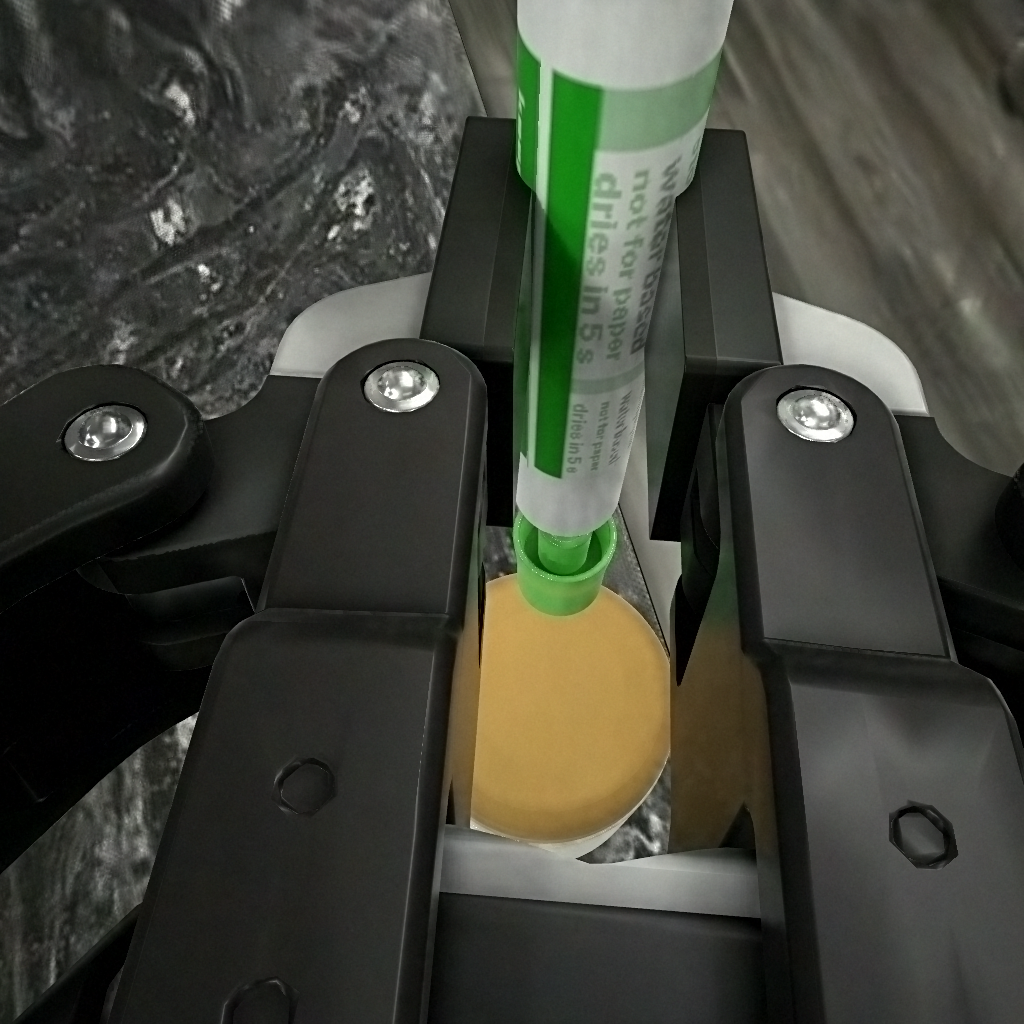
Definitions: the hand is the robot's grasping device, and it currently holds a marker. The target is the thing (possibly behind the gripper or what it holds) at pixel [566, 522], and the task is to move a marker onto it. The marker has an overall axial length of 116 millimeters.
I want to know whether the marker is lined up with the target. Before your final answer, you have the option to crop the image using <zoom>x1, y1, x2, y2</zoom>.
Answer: <zoom>460, 380, 670, 590</zoom>
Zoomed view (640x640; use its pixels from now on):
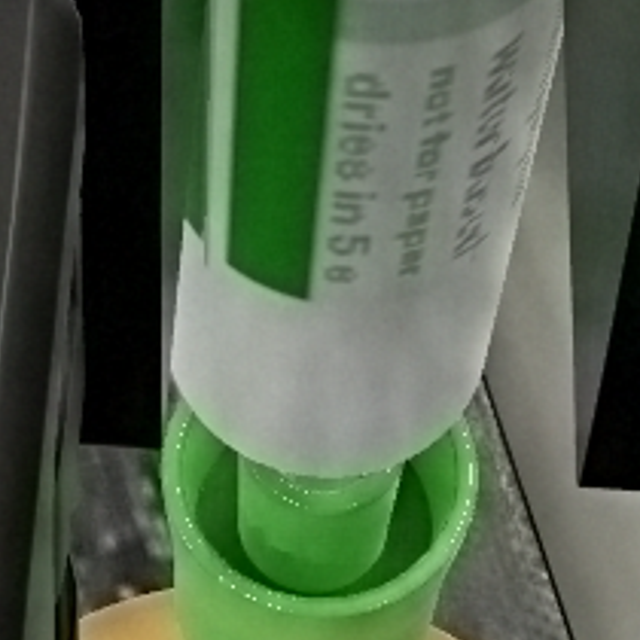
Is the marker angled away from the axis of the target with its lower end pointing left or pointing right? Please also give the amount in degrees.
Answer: 0.2° left
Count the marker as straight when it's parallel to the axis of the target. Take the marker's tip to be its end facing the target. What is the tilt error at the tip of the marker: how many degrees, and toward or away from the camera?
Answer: 2.7° toward the camera
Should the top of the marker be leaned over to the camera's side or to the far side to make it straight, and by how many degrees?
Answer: To the camera's side, 2.7 degrees.
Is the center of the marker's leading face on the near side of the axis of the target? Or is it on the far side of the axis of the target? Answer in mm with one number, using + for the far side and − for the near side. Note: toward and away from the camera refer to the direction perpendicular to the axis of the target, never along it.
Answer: -0.1
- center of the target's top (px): [323, 435]
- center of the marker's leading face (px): [325, 338]
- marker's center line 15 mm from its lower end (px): [342, 191]
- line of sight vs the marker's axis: 28.3°
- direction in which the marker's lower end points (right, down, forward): [0.00, 0.45, 0.89]
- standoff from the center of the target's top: 13.1 mm
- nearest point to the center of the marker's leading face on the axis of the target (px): [334, 337]
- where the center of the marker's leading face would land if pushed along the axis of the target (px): [314, 436]
